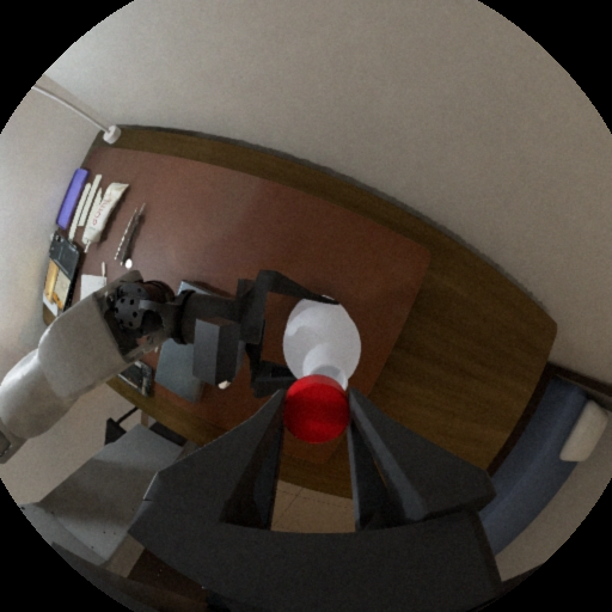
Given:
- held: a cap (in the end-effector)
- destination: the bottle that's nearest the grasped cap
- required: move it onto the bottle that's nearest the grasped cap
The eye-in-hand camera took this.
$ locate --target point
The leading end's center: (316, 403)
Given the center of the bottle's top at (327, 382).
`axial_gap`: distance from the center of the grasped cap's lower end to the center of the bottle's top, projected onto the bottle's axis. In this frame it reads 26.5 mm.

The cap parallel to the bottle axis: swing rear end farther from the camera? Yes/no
Yes
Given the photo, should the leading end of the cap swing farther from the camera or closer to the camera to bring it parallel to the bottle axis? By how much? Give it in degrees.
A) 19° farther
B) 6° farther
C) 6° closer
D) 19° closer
C
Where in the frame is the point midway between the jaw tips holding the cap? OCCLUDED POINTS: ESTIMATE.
(316, 399)
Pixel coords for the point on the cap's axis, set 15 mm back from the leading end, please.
(316, 415)
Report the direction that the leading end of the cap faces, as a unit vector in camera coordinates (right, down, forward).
[0.02, 0.03, 1.00]
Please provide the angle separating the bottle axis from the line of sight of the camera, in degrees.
23°
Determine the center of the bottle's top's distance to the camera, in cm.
14.9 cm
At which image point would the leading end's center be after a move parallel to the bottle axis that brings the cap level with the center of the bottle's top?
(315, 383)
